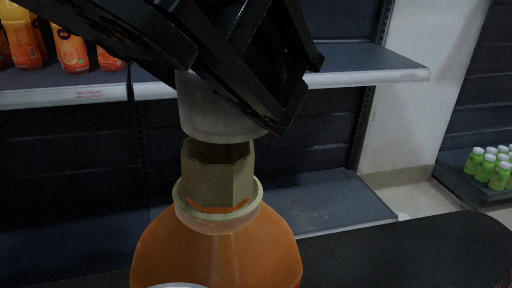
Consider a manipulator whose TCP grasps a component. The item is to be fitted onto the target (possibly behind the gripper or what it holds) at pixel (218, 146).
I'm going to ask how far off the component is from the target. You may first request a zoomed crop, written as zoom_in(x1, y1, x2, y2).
zoom_in(150, 20, 320, 190)
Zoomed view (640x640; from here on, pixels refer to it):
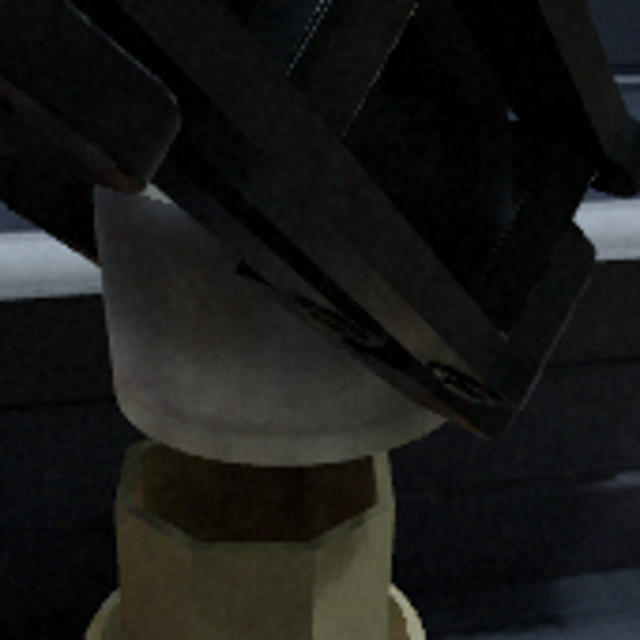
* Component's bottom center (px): [295, 376]
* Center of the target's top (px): [257, 476]
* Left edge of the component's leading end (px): [116, 382]
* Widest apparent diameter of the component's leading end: 356 px
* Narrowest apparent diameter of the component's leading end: 165 px
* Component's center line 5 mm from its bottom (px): [292, 327]
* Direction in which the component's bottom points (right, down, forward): [0.00, 0.85, 0.52]
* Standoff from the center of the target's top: 8.4 mm
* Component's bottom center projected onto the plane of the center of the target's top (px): [293, 456]
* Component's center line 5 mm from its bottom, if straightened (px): [295, 326]
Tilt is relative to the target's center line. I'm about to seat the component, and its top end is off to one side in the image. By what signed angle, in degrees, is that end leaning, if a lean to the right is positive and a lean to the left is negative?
-3°
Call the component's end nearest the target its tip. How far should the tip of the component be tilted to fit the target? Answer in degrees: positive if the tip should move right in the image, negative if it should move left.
-3°
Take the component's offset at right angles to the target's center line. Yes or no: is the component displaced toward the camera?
No
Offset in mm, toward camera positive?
-3.8 mm
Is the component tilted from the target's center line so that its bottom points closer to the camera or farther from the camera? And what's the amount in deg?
1° farther
